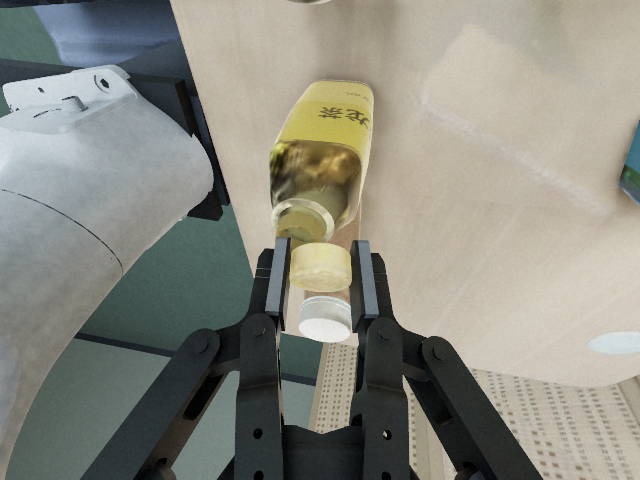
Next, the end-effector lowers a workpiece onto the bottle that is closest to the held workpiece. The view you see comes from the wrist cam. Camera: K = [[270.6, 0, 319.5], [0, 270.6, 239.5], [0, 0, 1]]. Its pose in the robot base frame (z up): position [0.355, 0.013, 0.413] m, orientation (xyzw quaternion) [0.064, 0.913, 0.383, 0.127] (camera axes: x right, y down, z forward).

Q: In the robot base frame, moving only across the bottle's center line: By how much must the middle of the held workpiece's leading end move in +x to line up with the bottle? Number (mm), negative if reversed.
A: 13

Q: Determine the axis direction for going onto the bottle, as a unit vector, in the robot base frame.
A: [0.00, 0.00, -1.00]

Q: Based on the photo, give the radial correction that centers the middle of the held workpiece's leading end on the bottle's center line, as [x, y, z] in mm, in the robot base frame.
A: [13.2, -3.0, 0.0]

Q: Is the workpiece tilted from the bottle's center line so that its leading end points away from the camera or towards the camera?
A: towards

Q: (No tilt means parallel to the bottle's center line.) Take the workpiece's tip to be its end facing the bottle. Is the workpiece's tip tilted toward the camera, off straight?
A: Yes.

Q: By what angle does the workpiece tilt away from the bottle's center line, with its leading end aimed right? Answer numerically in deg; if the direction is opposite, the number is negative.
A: -11

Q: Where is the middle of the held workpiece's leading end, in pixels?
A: (320, 255)

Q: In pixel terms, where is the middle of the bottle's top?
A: (297, 242)

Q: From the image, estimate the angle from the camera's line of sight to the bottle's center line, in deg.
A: 49

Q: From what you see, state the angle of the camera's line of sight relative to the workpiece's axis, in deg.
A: 64

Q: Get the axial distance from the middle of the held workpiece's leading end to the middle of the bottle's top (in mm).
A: 7

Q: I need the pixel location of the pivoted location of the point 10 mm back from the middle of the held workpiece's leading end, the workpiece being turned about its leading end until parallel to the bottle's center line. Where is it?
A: (316, 271)

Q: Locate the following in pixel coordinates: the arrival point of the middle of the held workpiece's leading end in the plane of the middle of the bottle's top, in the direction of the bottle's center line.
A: (322, 245)

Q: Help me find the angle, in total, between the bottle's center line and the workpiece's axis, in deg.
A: 16

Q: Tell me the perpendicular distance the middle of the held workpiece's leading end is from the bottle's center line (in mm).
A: 14
